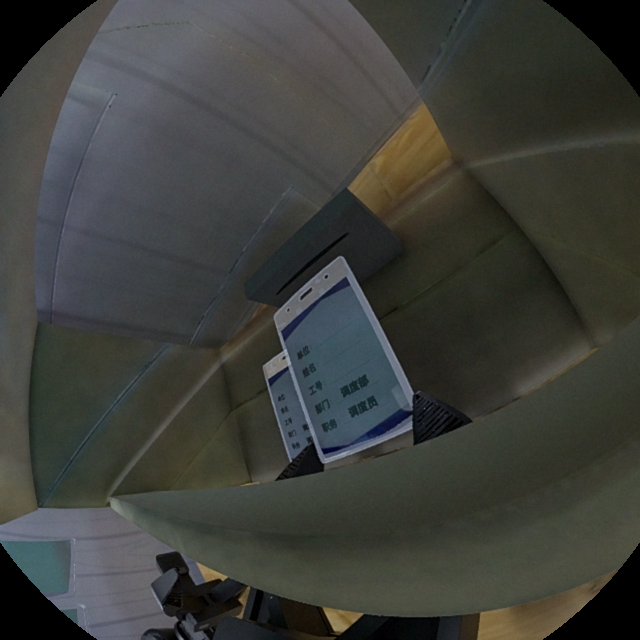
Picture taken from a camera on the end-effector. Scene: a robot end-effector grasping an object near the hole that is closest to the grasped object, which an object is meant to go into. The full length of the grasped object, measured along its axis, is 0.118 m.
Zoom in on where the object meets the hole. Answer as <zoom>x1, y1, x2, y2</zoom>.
<zoom>150, 190, 500, 540</zoom>
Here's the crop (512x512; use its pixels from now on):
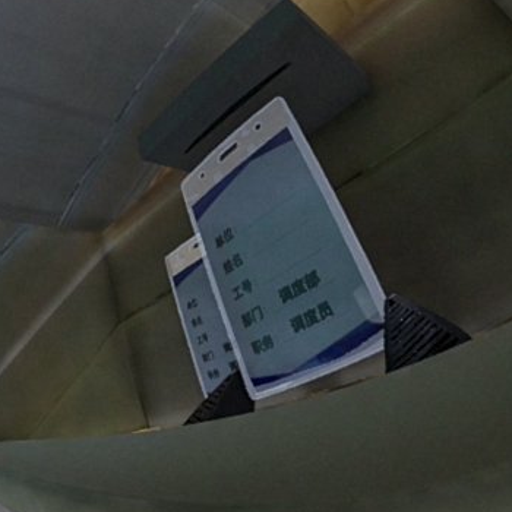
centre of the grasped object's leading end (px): (225, 142)
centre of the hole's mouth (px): (231, 110)
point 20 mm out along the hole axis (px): (243, 141)
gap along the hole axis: 10.3 mm
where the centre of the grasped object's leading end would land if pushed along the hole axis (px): (219, 126)
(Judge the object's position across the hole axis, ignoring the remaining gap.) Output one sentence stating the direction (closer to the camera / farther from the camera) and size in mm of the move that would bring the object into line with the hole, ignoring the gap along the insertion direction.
Move it 9.2 mm closer to the camera.
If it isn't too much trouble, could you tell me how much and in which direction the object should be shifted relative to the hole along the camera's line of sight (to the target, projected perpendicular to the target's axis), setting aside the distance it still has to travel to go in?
9.2 mm toward the camera
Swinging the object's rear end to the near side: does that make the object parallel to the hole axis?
no
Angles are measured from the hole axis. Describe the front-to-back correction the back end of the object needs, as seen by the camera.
Leaning away from the camera
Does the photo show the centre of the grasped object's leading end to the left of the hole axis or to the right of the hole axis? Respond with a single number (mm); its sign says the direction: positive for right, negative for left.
-8.5
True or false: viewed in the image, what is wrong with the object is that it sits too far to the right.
False
